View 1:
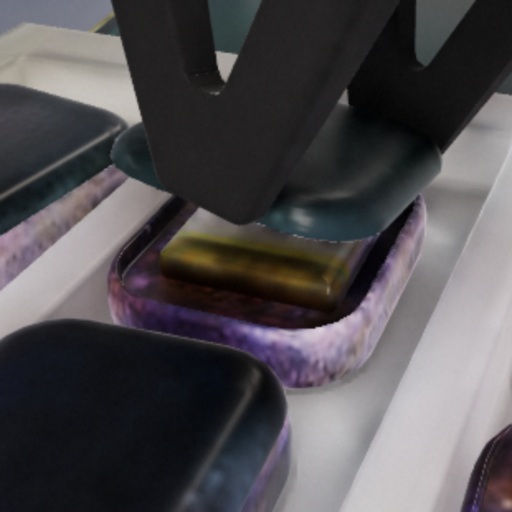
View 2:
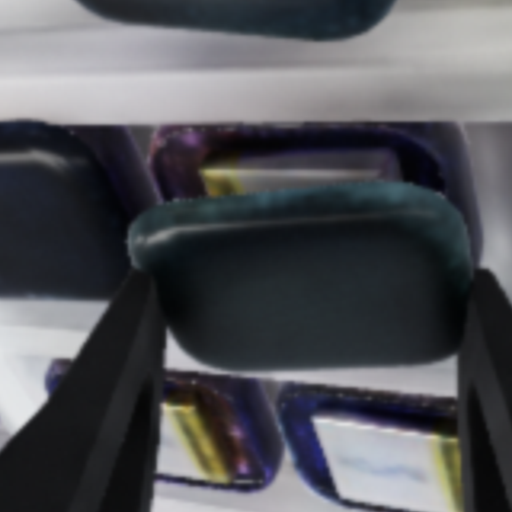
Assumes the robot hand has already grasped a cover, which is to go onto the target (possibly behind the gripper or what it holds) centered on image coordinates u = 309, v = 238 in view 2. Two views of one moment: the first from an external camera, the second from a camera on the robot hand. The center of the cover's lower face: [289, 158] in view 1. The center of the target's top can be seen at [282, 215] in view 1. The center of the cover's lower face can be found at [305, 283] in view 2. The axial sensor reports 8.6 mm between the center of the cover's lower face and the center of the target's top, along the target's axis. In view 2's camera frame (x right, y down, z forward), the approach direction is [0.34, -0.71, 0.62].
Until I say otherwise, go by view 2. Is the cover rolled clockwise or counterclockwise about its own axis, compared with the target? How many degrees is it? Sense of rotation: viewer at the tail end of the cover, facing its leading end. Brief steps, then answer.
Across its leading end, its midline runs from [152, 293] to [473, 272]
Matched to the target, that would run from [155, 298] to [472, 266]
So it's rolled about 3° clockwise
=> clockwise, 3 deg
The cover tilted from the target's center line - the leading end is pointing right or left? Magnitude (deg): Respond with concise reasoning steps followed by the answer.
Leading end at [305, 283]
10 mm back along its center line: [299, 341]
If it were straight, that would be at [283, 335]
The difference has a component of 16.4 px right
At about 7.41 px/mm, that's 16.4 / 7.41 = 2.2 mm
Its tail end leans asin(2.2 / 10) = 13° that way, so its leading end points left
=> left, 13 deg
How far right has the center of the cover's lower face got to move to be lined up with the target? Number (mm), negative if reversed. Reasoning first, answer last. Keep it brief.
Leading end at [305, 283], target at [309, 238]
Gap along the axis ≈ 8.6 mm
Pushed straight on, it lands at [322, 242]
Its miss has a component of 14.0 px right
Scale that way ≈ 6.83 px/mm
Offset = 14.0 / 6.83 = 2.0 mm
=> -2.0
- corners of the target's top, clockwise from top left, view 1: [239, 156], [396, 185], [334, 288], [153, 250]
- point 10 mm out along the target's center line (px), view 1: [279, 155]
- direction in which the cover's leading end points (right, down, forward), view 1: [-0.20, 0.84, 0.50]
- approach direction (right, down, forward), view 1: [-0.02, 0.78, 0.62]
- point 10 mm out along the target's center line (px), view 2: [288, 286]
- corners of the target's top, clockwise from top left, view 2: [193, 168], [387, 166], [421, 306], [244, 297]
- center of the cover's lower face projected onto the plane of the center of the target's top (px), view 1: [291, 210]
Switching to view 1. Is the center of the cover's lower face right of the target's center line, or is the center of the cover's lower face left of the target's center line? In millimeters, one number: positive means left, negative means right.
-1.4
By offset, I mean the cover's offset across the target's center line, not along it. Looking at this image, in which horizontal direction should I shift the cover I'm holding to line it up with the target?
To the left.
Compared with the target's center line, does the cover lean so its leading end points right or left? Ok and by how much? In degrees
left, 11 deg
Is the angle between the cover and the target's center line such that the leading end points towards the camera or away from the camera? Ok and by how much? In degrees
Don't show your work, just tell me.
towards, 7 deg
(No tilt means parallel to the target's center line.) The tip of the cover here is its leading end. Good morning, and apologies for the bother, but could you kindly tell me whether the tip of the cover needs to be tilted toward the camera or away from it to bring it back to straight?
Away
